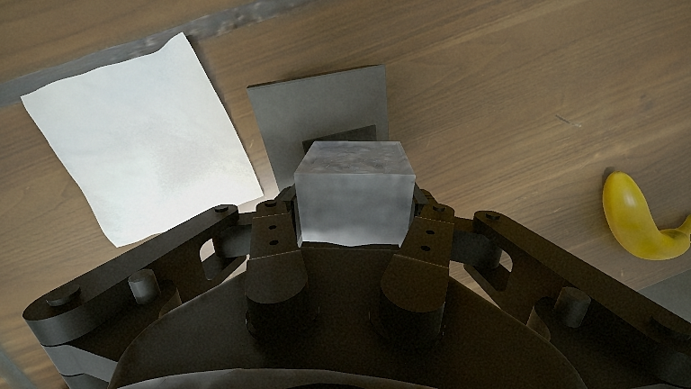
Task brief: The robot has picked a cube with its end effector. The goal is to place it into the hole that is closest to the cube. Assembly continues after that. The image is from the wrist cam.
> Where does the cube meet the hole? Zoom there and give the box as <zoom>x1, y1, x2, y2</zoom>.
<zoom>250, 80, 440, 270</zoom>
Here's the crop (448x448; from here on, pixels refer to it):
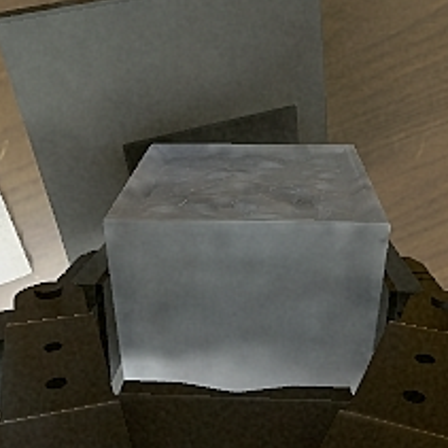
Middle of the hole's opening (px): (224,204)
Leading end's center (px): (250,231)
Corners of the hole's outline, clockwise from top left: (121,144), (296,104), (307,252), (158,296)
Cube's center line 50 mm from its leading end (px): (244,333)
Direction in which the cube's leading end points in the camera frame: [0.07, -0.49, 0.87]
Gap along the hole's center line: 24.7 mm
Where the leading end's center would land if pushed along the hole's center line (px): (224,202)
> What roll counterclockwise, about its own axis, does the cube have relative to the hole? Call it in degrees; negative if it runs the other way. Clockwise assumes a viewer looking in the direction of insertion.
-7
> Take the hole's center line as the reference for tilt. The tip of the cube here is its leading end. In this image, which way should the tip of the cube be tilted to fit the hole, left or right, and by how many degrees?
Left, 22 degrees
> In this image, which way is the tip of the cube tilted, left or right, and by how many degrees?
Right, 22 degrees
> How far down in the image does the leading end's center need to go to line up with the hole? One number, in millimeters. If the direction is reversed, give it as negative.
0.6
